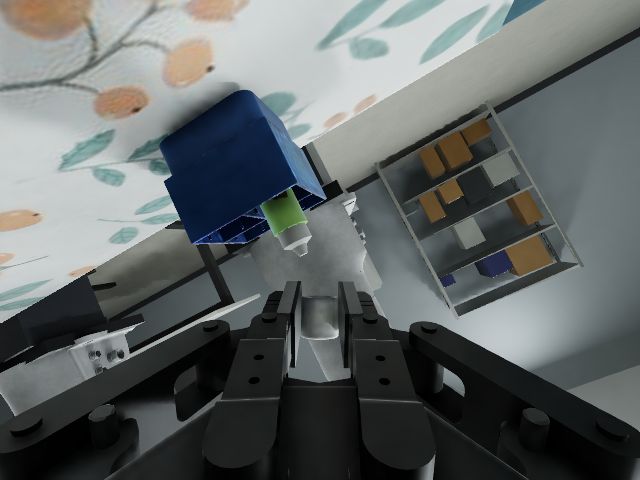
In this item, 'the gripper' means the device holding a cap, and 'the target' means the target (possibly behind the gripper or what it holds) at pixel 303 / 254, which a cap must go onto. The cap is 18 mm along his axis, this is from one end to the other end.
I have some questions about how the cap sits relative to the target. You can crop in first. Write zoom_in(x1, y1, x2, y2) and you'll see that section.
zoom_in(250, 240, 390, 380)
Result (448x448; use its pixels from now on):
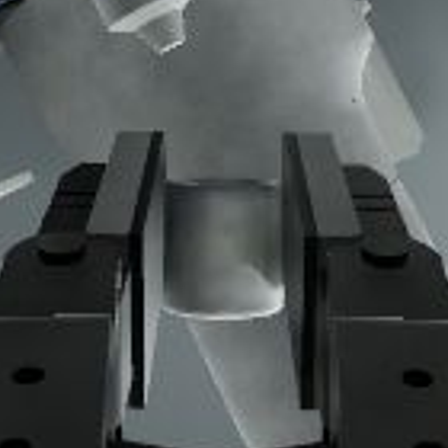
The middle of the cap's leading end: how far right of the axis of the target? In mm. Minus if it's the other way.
-1.8
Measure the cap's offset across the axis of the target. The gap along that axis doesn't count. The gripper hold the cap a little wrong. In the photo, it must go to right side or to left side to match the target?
Right side
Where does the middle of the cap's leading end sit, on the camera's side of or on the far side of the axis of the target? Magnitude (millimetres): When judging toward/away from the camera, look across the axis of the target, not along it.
Unclear from this view: probably between 10.0 mm to the camera's side and 14.0 mm to the far side. I'd look again from closer, or from another side.
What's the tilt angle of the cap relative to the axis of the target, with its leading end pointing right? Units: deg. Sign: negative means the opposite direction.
27
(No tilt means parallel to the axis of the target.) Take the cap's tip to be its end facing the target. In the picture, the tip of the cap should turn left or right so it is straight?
left
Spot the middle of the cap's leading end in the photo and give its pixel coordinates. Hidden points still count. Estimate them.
(222, 181)
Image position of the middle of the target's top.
(171, 46)
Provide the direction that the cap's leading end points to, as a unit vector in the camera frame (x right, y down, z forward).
[0.01, -0.99, 0.11]
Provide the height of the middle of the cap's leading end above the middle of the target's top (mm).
21.4 mm
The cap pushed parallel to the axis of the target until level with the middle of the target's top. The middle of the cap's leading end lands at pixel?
(159, 50)
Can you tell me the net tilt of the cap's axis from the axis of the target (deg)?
27°
